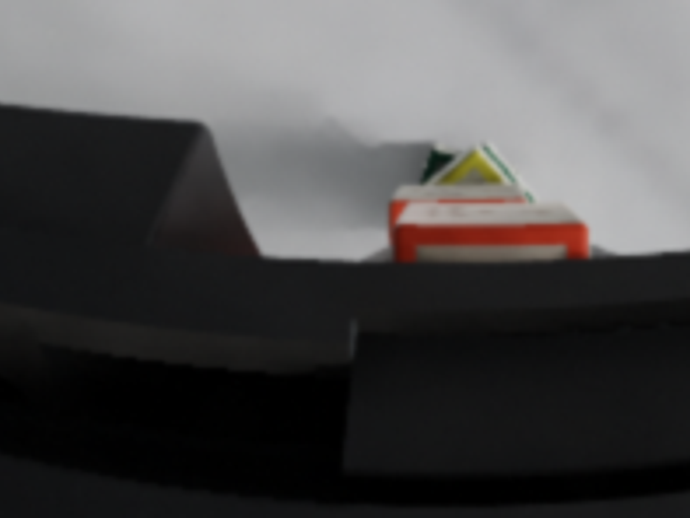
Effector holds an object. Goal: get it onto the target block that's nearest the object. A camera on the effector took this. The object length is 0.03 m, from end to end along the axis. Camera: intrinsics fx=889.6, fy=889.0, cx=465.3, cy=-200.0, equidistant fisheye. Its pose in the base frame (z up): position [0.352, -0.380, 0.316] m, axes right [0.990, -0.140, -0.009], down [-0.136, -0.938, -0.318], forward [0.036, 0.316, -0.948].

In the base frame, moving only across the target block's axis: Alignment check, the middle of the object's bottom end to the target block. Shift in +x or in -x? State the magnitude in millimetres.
-x, 5.6 mm
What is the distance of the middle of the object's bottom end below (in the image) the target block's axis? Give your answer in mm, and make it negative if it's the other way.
-2.8
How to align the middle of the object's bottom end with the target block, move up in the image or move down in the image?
Down
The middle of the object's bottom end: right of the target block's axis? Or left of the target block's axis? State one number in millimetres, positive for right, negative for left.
5.3
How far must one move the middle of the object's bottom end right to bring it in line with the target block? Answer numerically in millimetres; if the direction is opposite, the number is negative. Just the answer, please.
-5.3
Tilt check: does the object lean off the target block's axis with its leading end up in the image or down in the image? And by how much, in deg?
Can't tell exactly from this view: somewhere between 8.0° up and 23.0° down. A closer look or another angle would help.
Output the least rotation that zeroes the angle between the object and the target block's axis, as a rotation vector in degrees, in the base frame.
[0, -1, 0]
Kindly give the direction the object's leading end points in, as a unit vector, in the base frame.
[-0.01, -0.01, -1.00]
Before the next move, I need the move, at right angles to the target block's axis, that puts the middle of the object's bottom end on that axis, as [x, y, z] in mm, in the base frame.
[-5.6, -2.1, 0.0]
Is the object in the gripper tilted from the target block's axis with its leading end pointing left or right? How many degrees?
Hard to tell from this view: somewhere between 14.0° left and 17.0° right. A closer look or another angle would help.
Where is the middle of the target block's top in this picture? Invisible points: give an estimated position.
(460, 266)
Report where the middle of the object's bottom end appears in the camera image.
(486, 278)
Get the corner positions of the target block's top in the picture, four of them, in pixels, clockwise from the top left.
(388, 198), (531, 197), (532, 330), (390, 331)
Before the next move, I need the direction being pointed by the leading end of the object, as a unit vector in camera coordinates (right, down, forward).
[0.00, 0.32, 0.95]
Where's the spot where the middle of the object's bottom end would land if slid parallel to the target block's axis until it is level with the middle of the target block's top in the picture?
(485, 253)
